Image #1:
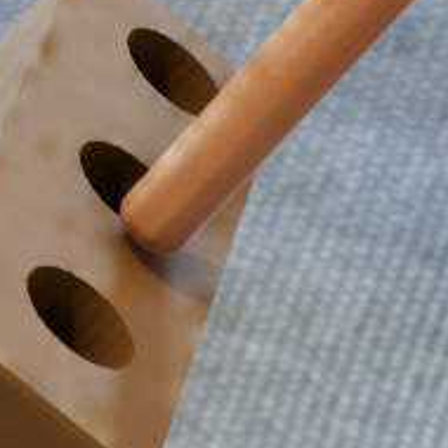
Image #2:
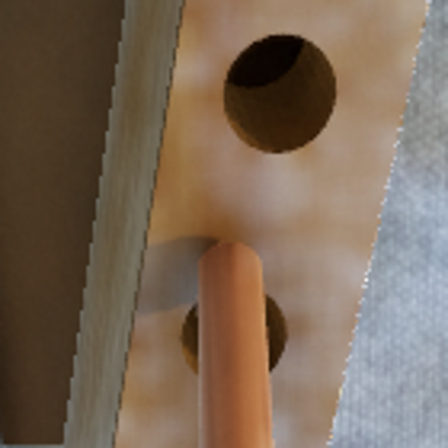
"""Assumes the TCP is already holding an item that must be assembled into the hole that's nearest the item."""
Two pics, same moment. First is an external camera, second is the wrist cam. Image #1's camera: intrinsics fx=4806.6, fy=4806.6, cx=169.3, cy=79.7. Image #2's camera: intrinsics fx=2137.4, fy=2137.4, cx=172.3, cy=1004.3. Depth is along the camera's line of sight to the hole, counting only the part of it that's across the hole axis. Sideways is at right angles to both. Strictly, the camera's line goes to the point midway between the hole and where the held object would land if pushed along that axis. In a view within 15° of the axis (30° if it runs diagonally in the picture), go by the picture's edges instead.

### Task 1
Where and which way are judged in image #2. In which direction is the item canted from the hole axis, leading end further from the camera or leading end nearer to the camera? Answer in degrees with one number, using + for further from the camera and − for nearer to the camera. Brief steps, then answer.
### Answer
Leading end at [229, 261]
20 mm back along its center line: [235, 410]
If it were straight, that would be at [258, 351]
The difference has a component of 52.0 px further from the camera
At about 11.54 px/mm, that's 52.0 / 11.54 = 4.5 mm
Its rear end leans asin(4.5 / 20) = 13° that way, so its leading end points nearer to the camera
Answer: -13

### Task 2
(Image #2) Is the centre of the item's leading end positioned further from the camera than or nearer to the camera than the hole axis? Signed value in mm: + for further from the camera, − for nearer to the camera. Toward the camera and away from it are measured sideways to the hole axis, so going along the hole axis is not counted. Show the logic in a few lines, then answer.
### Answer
Image #2: leading end at [229, 261], hole at [234, 337]
Image #1: leading end at [139, 238], hole at [130, 188]
Let g be the gap along the axis, d the offset away from image #2's camera, and s the offset to the right in image #2
s ≈ 1.6 mm
In image #2 it looks -6.2 mm out along the axis: 0.39 g + 0.92 d - 0.01 s = -6.2
In image #1 it looks -2.2 mm out along the axis: 0.9 g + 0.35 d - 0.26 s = -2.2
Solving: g = 0.8 mm, d = -7.0 mm
Answer: -7.0

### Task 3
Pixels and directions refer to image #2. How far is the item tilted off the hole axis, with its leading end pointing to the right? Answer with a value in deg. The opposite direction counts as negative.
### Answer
9

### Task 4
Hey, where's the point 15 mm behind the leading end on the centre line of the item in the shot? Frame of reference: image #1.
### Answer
[276, 89]

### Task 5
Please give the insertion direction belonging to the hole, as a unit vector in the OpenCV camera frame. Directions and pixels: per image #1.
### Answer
[-0.62, 0.67, 0.41]

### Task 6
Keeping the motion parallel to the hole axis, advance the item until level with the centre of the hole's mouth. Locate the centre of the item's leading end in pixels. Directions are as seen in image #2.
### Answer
[228, 258]

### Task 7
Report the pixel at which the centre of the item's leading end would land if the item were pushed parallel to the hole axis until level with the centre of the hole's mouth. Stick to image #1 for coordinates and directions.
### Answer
[133, 244]
